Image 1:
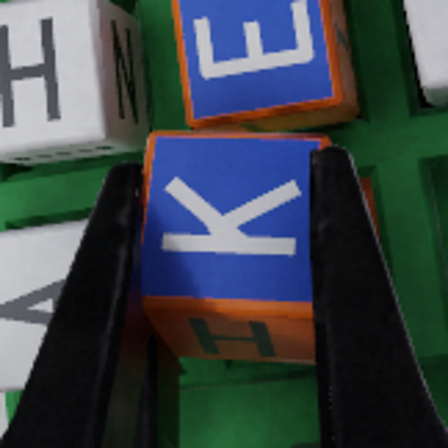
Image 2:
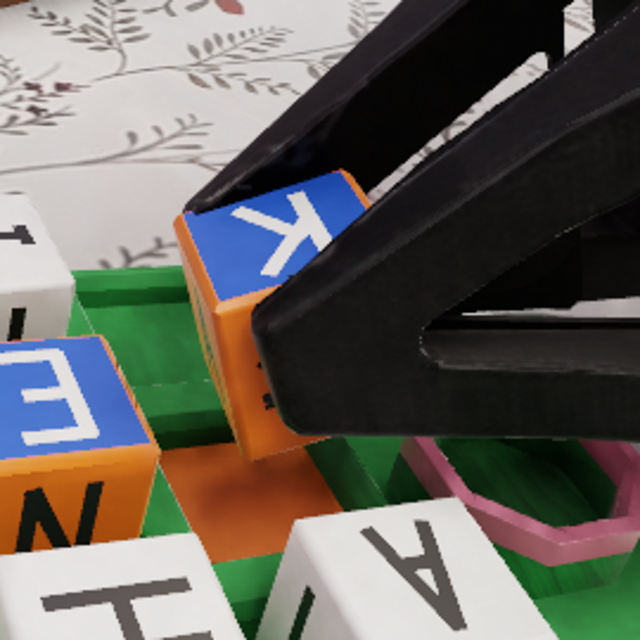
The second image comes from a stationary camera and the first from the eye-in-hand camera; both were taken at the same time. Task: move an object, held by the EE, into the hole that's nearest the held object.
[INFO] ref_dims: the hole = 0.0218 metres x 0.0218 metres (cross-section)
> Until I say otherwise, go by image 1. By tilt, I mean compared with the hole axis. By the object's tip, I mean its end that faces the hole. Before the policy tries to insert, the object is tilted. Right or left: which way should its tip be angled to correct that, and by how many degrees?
Right, 5 degrees
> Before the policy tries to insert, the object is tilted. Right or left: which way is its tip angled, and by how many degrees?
Left, 5 degrees
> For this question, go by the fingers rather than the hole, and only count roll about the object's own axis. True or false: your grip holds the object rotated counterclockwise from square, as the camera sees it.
False
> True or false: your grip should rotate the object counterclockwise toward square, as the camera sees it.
True
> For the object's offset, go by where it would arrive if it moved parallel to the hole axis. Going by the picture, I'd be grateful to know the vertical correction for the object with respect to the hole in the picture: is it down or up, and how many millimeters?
Up, 0.6 mm
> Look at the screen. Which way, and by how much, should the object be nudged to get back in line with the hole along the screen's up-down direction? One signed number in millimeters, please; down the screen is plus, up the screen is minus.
-0.6 mm
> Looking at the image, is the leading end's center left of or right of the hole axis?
Left
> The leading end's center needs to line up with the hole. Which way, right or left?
Right
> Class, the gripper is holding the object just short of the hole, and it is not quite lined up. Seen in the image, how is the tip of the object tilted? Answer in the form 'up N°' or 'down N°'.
down 22°
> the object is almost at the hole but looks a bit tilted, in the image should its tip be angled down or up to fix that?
its tip should be angled up.
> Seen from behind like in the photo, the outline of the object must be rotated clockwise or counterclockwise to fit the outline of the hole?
counterclockwise
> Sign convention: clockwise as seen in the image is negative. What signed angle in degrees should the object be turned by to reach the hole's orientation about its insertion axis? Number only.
9
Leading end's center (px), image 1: (250, 278)
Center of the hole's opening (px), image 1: (301, 267)
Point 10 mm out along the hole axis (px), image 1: (289, 271)
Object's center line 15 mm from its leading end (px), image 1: (235, 232)
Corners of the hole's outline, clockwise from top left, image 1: (205, 193), (374, 167), (403, 346), (228, 367)
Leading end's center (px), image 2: (311, 385)
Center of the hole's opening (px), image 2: (263, 473)
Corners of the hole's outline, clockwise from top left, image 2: (138, 418), (309, 400), (394, 531), (208, 561)
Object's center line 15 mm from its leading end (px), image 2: (291, 272)
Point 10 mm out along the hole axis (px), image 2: (283, 408)
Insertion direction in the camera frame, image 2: [-0.22, 0.82, 0.52]
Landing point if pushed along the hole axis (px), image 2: (276, 495)
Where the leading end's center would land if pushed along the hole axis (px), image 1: (274, 272)
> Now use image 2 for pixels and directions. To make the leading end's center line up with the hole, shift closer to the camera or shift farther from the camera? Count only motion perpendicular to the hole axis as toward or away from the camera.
Farther
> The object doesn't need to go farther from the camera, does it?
Yes, it does.
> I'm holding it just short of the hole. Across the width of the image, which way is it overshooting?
To the right.
